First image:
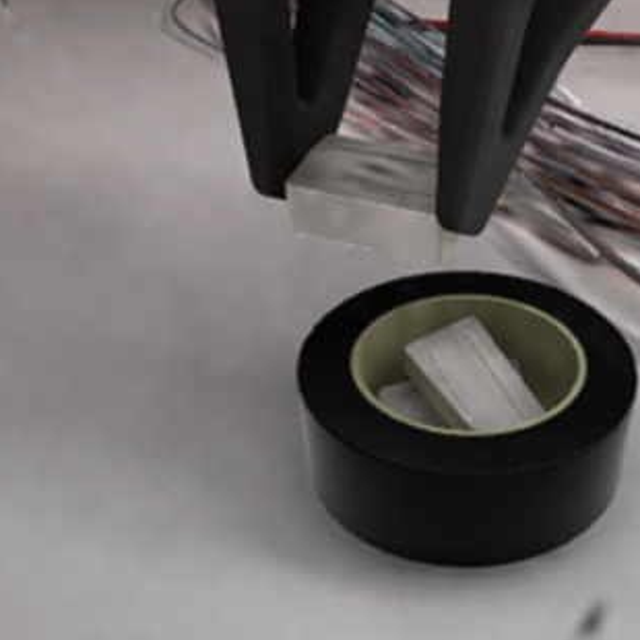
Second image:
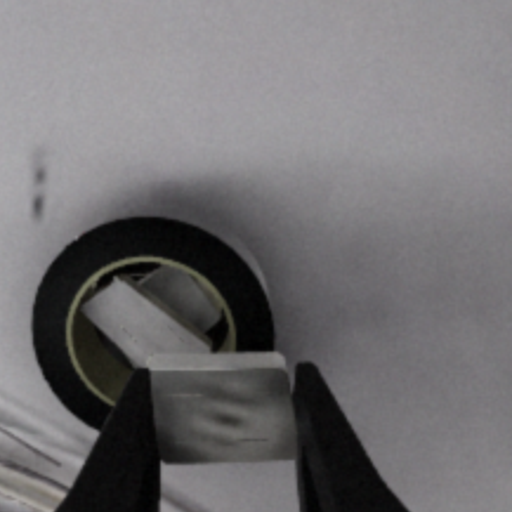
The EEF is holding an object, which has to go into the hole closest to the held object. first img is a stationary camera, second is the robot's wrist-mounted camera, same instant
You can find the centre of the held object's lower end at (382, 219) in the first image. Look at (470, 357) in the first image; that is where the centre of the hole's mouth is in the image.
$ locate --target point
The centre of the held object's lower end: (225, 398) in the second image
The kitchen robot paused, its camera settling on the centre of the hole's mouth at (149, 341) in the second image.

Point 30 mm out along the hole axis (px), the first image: (474, 193)
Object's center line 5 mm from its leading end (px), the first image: (380, 191)
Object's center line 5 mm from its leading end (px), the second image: (225, 409)
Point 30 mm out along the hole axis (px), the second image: (127, 399)
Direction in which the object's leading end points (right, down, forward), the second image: [-0.03, -0.22, 0.97]
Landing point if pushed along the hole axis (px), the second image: (226, 360)
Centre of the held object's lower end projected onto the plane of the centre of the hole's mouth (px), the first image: (387, 319)

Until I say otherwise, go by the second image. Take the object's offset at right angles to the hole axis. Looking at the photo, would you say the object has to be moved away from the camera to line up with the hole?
No

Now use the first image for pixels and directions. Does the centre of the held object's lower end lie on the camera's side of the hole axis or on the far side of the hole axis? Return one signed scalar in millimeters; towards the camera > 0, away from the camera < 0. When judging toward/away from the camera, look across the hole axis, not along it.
-11.4

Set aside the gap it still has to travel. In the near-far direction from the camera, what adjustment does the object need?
Move it nearer the camera.
